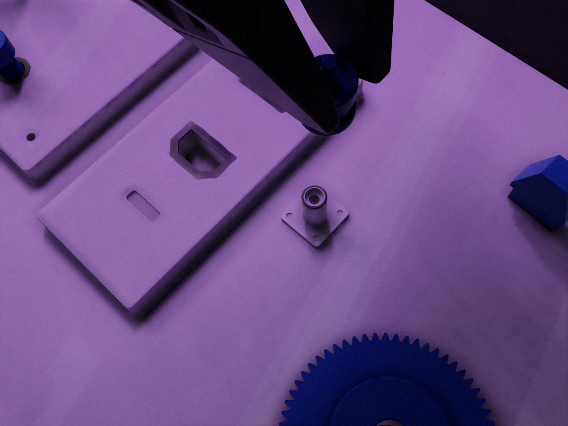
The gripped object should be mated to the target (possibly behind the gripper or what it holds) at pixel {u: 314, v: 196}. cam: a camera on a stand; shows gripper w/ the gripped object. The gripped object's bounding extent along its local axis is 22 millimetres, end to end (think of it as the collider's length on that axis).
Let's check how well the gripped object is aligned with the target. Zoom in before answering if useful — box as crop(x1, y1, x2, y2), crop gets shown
crop(180, 0, 420, 240)
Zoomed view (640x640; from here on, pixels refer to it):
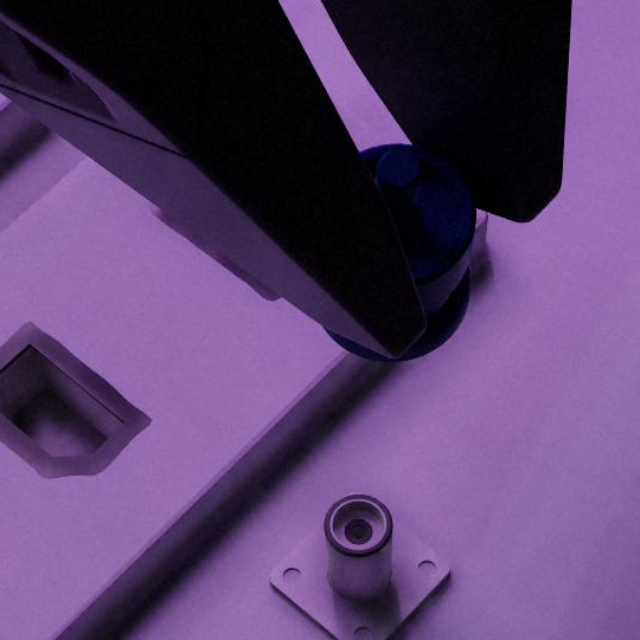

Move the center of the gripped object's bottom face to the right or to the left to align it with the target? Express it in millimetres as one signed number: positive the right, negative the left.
-4

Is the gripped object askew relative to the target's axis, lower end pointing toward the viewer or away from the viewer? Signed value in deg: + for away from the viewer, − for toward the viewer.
6.8

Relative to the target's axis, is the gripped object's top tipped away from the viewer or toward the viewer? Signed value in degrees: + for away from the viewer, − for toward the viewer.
-6.8

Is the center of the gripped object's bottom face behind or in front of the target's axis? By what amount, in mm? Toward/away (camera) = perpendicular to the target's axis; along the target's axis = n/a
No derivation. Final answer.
behind, 1 mm

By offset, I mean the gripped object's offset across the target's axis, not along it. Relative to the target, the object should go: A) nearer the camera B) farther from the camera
A

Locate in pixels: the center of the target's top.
(358, 524)

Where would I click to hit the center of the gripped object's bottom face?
(391, 293)

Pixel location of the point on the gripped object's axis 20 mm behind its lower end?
(397, 182)

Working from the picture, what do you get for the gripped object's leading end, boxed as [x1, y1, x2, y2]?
[313, 223, 469, 365]

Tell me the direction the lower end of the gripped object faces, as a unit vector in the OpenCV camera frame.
[0.04, 0.28, 0.96]

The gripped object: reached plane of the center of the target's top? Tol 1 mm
no

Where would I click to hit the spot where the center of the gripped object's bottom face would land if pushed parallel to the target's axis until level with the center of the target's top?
(387, 519)

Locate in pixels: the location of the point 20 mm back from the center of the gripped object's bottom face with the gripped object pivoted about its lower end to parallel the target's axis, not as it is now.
(393, 157)
